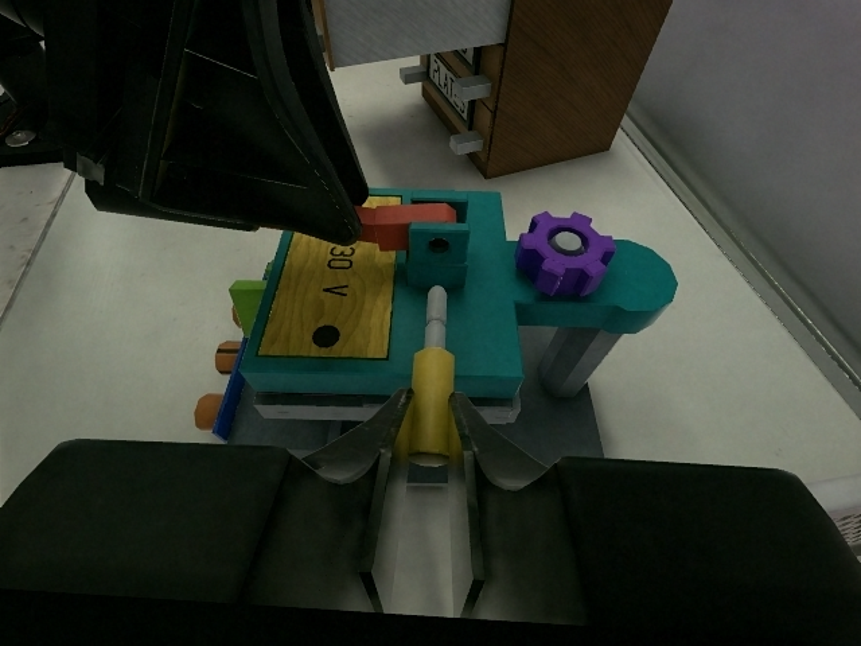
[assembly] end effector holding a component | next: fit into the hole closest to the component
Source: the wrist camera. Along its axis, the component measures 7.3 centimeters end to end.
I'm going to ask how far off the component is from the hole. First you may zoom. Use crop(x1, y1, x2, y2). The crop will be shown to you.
crop(330, 200, 520, 390)
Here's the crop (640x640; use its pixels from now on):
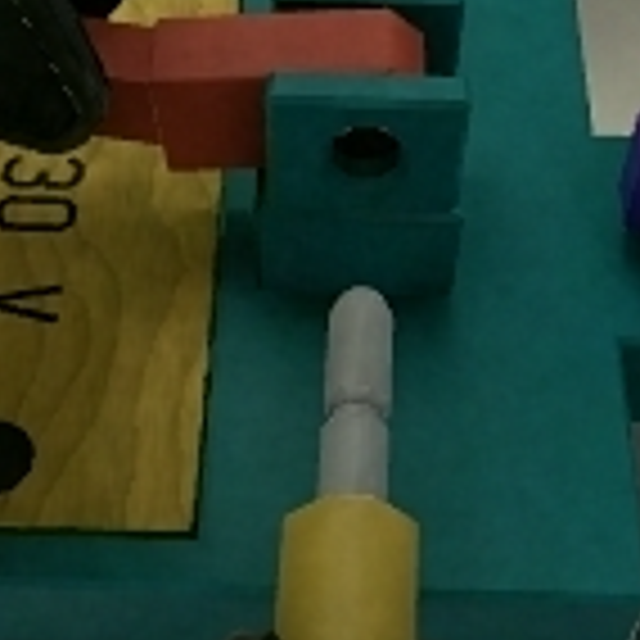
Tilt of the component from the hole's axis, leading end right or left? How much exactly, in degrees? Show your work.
Leading end at [362, 298]
30 mm back along its center line: [352, 498]
If it were straight, that would be at [357, 501]
The difference has a component of 5.2 px left
At about 8.62 px/mm, that's 5.2 / 8.62 = 0.6 mm
Its back end leans asin(0.6 / 30) = 1° that way, so its leading end points right
Answer: 1 deg right
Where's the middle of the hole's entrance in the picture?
[365, 160]
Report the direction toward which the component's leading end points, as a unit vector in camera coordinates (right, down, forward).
[0.05, -0.82, 0.58]
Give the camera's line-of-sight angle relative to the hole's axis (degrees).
45
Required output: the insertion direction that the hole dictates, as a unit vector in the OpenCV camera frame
[0.03, -0.83, 0.56]
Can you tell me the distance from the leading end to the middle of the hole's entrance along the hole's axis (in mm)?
26.5
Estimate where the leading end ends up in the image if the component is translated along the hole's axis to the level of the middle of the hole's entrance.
[366, 149]
